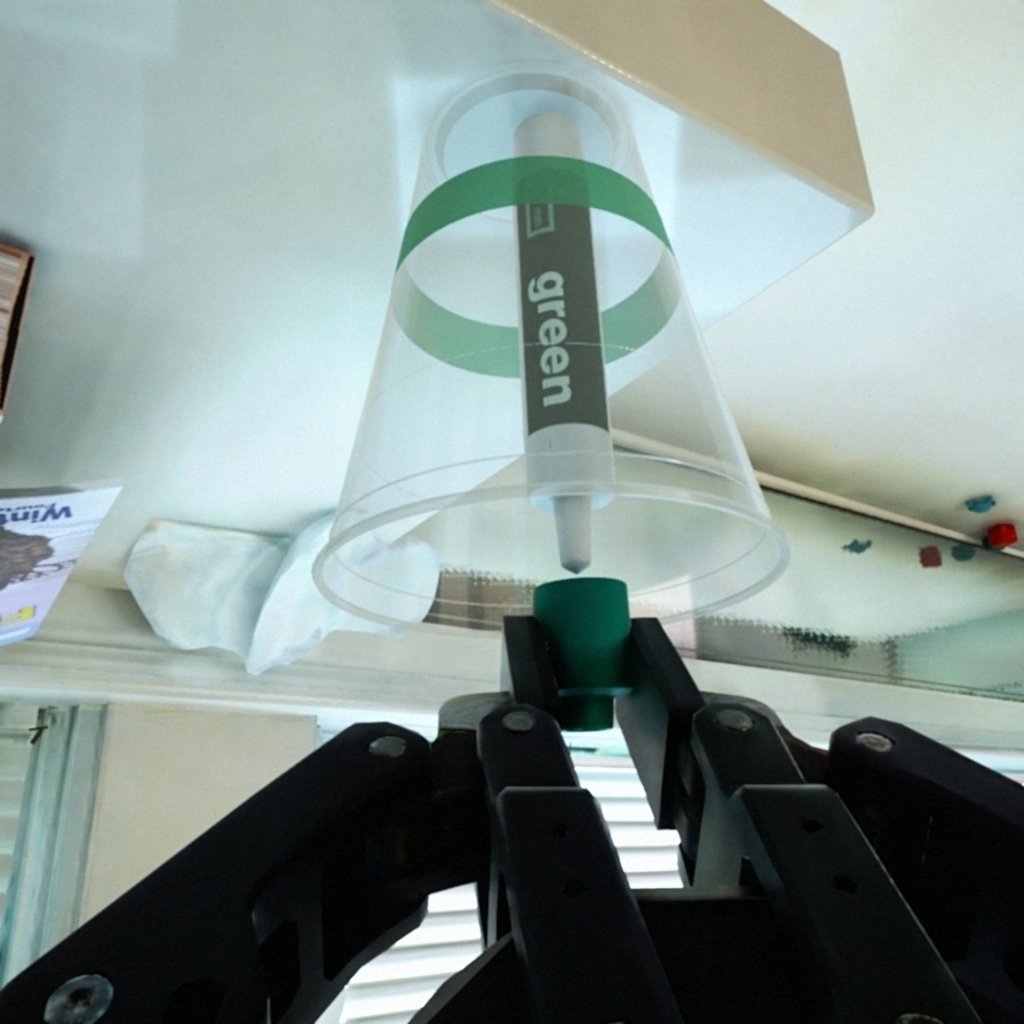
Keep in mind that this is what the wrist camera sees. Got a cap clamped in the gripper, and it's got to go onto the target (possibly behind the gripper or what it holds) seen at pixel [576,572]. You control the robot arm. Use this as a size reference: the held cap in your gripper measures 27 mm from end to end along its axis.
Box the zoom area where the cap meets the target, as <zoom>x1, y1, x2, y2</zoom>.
<zoom>460, 500, 660, 700</zoom>
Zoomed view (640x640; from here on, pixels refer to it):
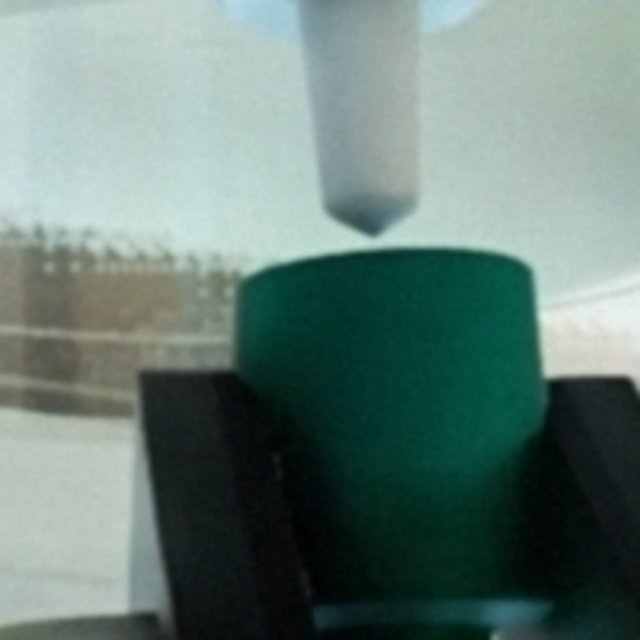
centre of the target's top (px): x=372, y=230
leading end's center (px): x=382, y=274
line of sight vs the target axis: 72°
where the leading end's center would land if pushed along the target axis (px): x=379, y=238
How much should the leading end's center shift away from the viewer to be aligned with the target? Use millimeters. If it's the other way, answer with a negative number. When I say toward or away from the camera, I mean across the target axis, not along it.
-1.7
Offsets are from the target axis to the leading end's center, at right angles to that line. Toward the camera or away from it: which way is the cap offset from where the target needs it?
Away
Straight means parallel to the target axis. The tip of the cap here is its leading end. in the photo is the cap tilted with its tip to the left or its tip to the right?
right
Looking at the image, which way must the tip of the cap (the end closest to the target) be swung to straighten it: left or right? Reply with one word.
left
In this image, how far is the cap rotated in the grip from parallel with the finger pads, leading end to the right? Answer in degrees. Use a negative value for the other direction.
0
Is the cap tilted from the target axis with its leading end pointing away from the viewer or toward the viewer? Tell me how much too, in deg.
toward, 4°
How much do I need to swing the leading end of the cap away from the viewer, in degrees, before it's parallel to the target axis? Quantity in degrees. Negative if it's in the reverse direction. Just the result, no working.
4
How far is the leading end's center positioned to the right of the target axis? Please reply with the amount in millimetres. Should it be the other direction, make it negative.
0.4
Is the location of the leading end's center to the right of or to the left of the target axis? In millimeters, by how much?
right, 0.4 mm
